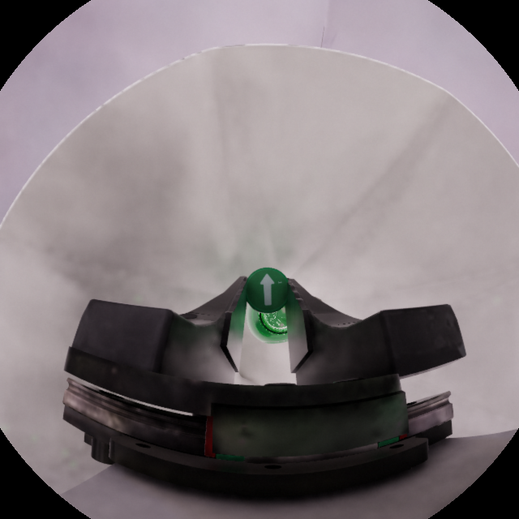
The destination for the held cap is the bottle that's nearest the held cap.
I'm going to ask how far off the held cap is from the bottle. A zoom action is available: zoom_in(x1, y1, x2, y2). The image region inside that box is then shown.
zoom_in(220, 240, 350, 370)
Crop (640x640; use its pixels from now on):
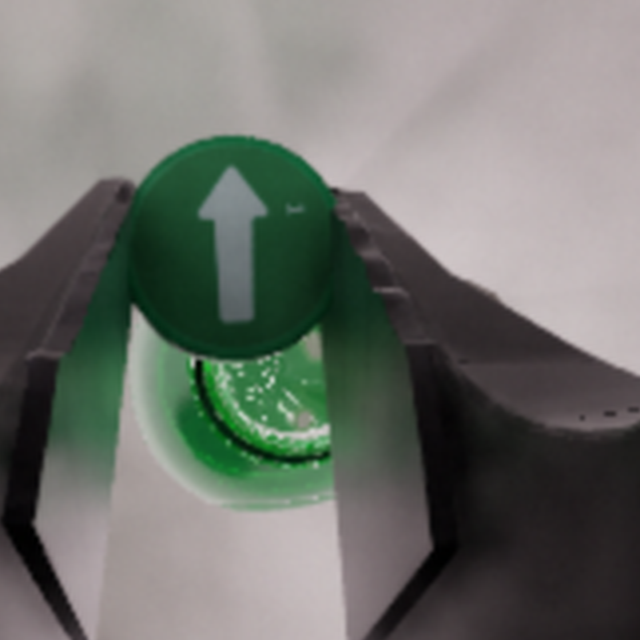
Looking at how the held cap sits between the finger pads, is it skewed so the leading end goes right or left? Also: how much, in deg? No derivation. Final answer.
left, 1°
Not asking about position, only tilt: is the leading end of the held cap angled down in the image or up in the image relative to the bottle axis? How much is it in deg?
up, 1°
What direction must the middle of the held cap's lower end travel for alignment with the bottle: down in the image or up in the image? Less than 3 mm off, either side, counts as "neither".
down
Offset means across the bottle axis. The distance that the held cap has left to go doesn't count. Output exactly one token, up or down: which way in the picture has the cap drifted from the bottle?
up
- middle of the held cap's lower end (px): (231, 256)
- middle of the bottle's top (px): (301, 360)
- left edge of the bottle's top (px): (211, 361)
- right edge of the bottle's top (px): (390, 358)
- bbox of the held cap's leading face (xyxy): [124, 151, 338, 364]
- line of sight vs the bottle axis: 5°
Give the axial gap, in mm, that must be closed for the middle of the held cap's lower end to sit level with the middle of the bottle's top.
Unclear when looking along the axis: about 0 to 10 mm. A look from the side would help.
